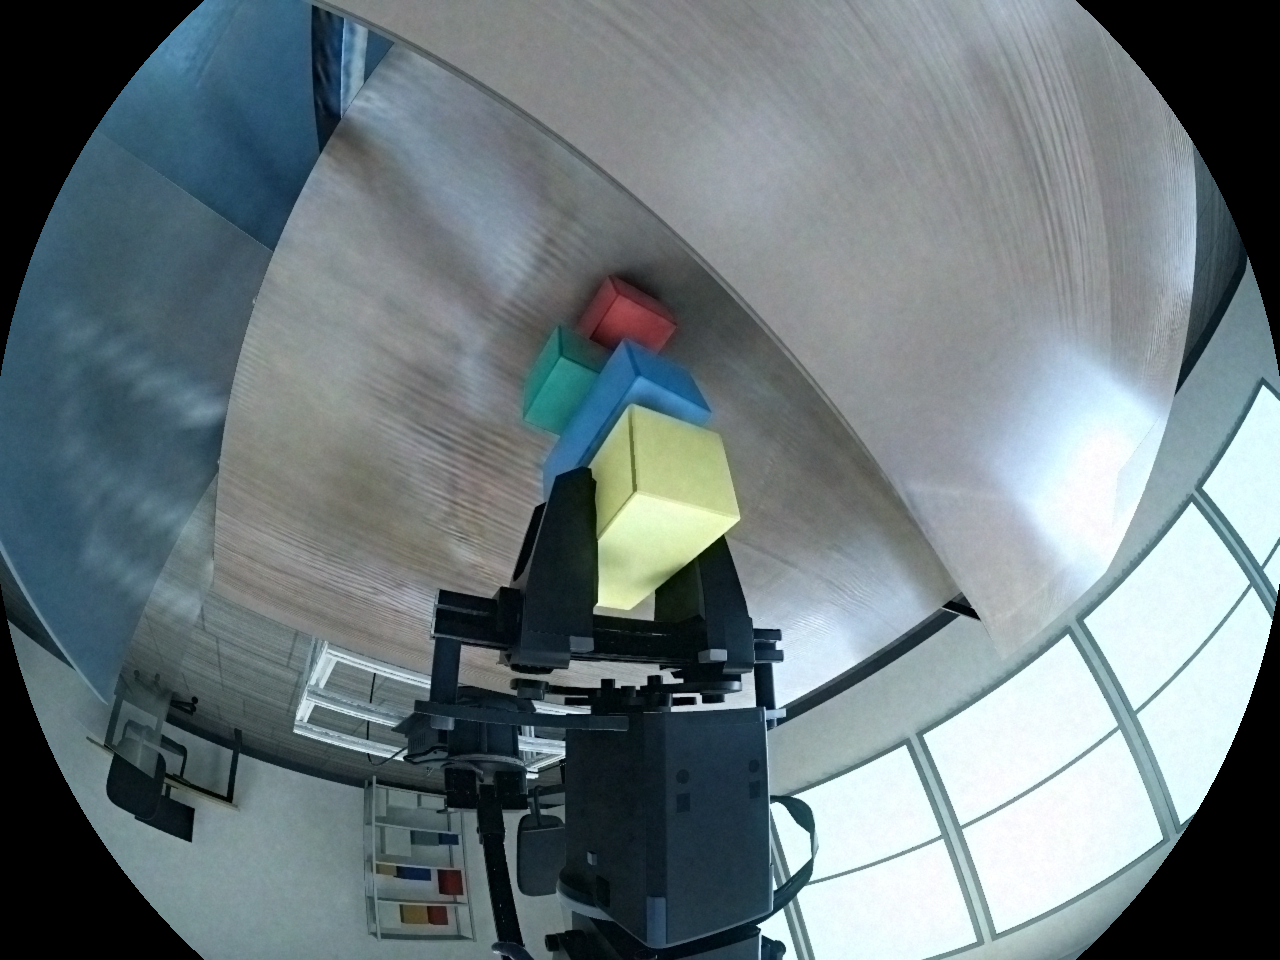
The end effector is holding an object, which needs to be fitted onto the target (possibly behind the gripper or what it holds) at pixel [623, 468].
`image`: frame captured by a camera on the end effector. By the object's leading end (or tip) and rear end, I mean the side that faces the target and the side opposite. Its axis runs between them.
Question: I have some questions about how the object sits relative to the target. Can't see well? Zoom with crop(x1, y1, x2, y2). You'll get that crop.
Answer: crop(410, 310, 760, 660)
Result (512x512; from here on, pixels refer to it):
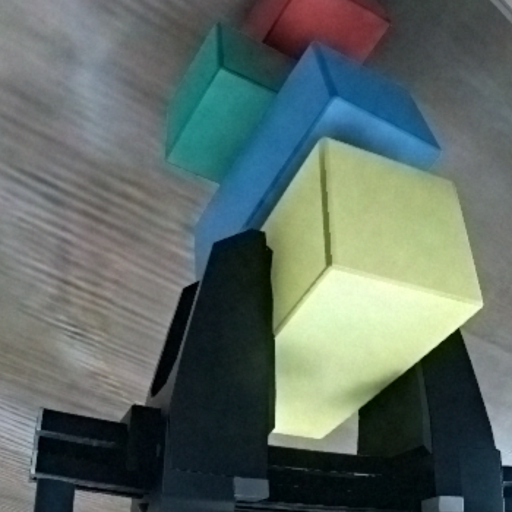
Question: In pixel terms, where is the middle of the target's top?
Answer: [312, 231]
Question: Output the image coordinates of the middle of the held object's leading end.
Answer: [316, 253]
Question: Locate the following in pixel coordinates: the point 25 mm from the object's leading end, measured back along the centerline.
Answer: [321, 360]
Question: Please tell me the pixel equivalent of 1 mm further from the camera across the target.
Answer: 3.5
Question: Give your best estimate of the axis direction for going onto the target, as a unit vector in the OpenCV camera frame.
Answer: [-0.18, -0.66, 0.73]
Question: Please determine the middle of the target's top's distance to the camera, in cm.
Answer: 14.2 cm
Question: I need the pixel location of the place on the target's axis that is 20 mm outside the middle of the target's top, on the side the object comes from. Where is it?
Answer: [328, 296]
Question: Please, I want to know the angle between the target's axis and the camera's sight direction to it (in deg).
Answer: 41°
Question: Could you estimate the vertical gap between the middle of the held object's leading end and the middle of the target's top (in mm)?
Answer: 8 mm
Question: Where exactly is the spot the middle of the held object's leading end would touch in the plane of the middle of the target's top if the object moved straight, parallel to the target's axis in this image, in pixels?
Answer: [310, 230]
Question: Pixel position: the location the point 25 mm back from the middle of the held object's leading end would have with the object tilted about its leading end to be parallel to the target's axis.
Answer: [338, 345]
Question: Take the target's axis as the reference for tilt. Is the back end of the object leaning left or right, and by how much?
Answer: Left, 9°
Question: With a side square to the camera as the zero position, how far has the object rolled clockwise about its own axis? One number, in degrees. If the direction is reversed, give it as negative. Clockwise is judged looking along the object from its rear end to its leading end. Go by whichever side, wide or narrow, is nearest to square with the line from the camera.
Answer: 28
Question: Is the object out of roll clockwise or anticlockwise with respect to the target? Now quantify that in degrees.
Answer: anticlockwise, 7°
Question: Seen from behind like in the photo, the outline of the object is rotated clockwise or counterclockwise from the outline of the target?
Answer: counterclockwise
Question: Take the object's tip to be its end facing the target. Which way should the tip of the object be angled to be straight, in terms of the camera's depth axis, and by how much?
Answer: Away from the camera, 9°
